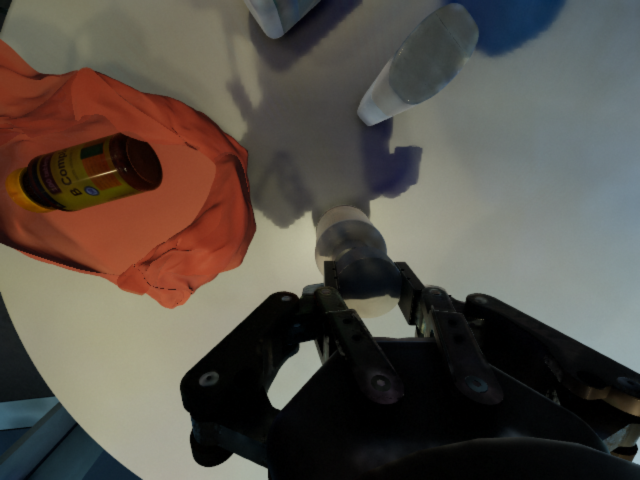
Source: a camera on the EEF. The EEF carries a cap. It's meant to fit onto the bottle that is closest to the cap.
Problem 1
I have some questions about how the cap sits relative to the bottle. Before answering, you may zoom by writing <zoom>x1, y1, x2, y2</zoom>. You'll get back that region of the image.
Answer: <zoom>300, 220, 400, 320</zoom>
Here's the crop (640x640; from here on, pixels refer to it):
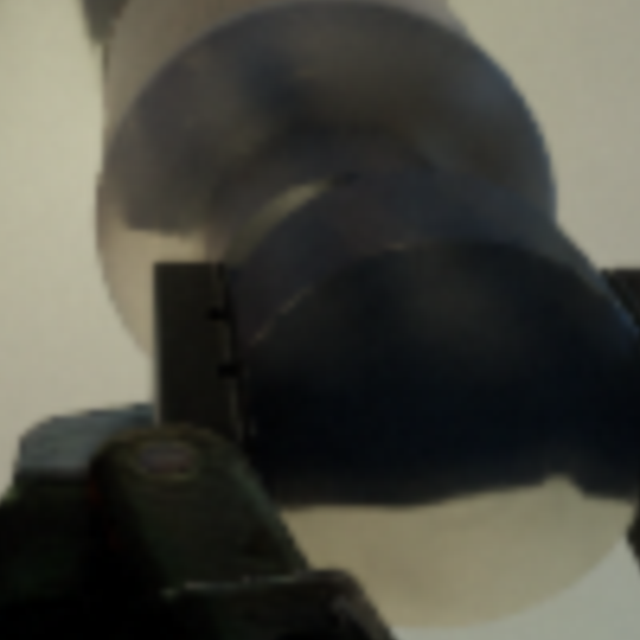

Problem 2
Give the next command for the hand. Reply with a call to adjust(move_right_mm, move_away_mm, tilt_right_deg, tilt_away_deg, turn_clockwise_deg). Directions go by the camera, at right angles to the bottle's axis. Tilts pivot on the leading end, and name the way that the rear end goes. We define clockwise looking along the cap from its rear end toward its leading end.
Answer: adjust(-4.3, 1.6, 0, -1, 0)

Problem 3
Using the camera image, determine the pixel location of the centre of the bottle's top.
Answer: [352, 309]

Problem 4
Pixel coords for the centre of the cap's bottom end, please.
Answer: [409, 349]

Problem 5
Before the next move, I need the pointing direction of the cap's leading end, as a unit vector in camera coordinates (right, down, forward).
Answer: [0.00, -0.33, 0.95]

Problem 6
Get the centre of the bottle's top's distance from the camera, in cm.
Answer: 19.0 cm

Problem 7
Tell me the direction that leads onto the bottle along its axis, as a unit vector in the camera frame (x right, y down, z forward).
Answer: [0.00, -0.31, 0.95]

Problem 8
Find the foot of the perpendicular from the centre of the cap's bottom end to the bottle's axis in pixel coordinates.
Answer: [372, 376]

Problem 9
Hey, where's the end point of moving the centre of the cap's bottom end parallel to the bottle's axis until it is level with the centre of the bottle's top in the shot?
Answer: [385, 284]

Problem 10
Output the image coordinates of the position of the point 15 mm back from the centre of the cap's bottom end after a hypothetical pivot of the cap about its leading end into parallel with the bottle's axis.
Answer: [435, 419]

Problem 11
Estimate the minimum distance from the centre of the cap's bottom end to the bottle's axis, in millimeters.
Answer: 4.6 mm
